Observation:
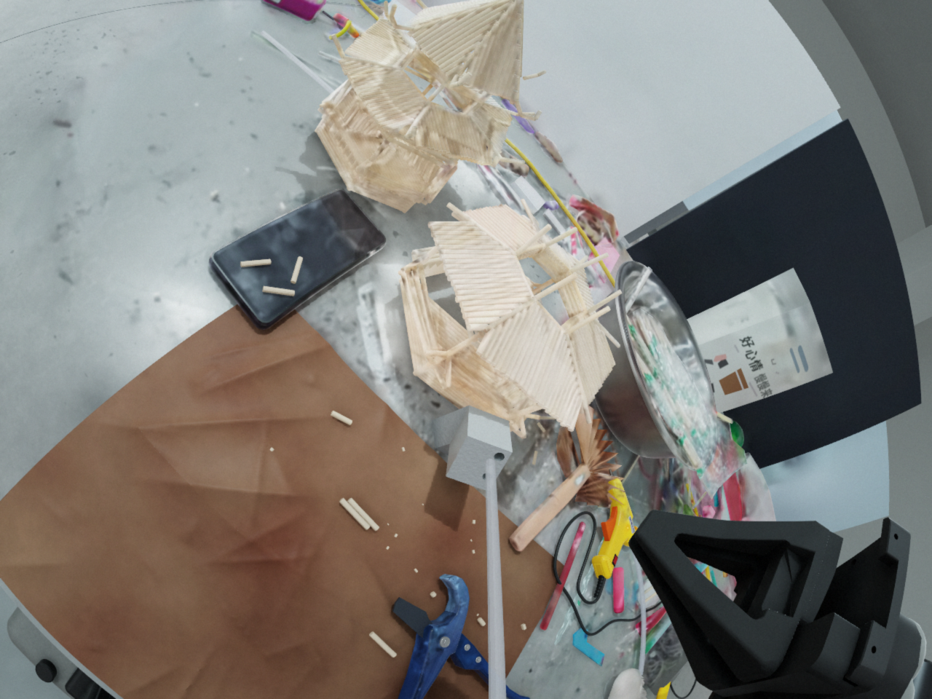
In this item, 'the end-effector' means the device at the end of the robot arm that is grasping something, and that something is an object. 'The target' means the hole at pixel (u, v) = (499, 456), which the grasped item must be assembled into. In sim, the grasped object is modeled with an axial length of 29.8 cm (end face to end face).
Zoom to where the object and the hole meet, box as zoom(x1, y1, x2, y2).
zoom(460, 410, 560, 510)
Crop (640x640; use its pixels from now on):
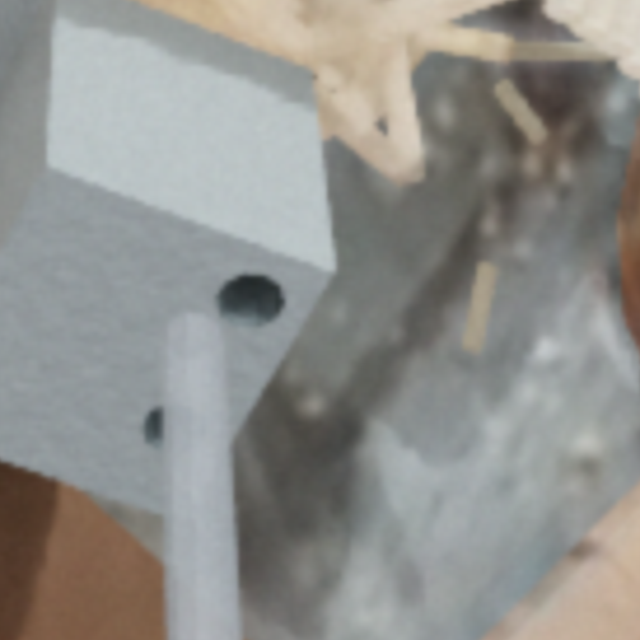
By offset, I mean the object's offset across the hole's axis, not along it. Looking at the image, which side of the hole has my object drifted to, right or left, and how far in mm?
Left, 7 mm
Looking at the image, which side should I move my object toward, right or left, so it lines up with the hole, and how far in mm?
Right, 7 mm
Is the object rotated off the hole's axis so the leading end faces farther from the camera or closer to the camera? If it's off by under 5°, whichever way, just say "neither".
neither
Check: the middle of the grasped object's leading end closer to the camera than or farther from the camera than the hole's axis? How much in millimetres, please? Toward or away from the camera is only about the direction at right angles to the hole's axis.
closer, 3 mm
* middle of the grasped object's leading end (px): (192, 337)
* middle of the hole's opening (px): (250, 301)
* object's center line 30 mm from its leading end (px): (199, 510)
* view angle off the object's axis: 37°
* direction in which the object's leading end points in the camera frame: [0.03, -0.35, 0.94]
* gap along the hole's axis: 11 mm
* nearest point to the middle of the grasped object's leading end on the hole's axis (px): (254, 358)
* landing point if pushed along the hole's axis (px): (190, 279)
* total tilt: 0°
